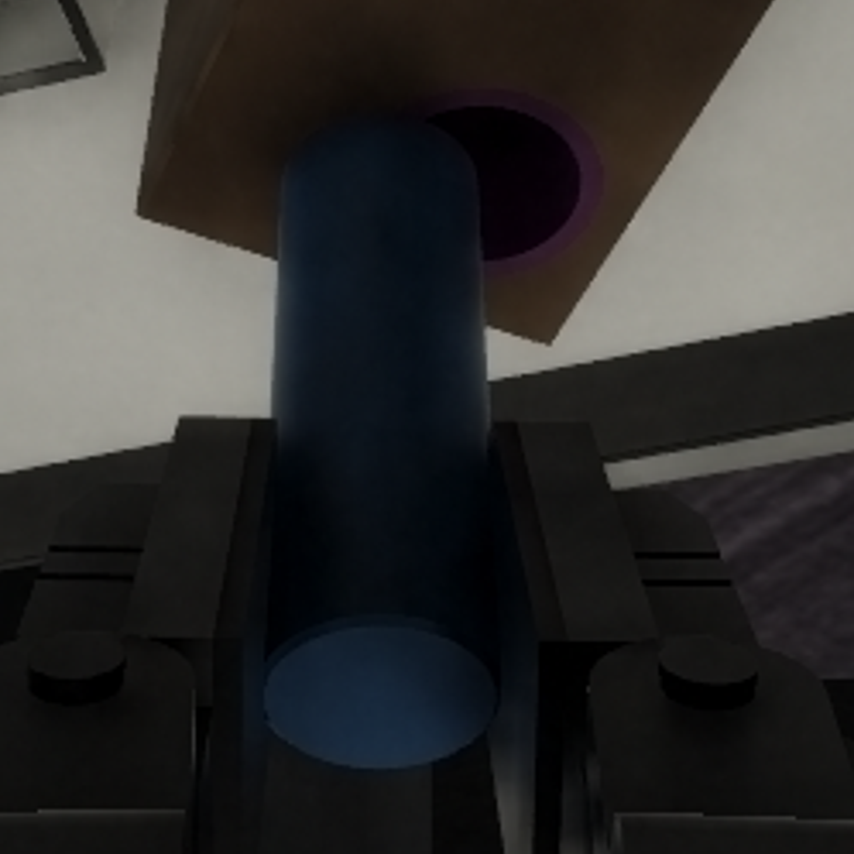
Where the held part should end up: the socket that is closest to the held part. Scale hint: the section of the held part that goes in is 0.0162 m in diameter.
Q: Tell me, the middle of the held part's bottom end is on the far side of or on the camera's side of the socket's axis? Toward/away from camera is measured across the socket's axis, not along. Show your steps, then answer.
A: Leading end at (379, 184), socket at (479, 185)
Gap along the axis ≈ 2.0 mm
Pushed straight in, it lands at (379, 168)
Its miss has a component of 17.9 px towards the camera
Scale that way ≈ 9.24 px/mm
Offset = 17.9 / 9.24 = 1.9 mm
Final answer: camera's side
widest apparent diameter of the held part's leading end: 196 px
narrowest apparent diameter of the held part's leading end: 147 px
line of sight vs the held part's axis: 41°
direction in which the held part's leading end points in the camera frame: [-0.01, -0.61, 0.79]
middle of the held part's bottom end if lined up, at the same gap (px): (479, 201)
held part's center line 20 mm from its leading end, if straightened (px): (375, 358)
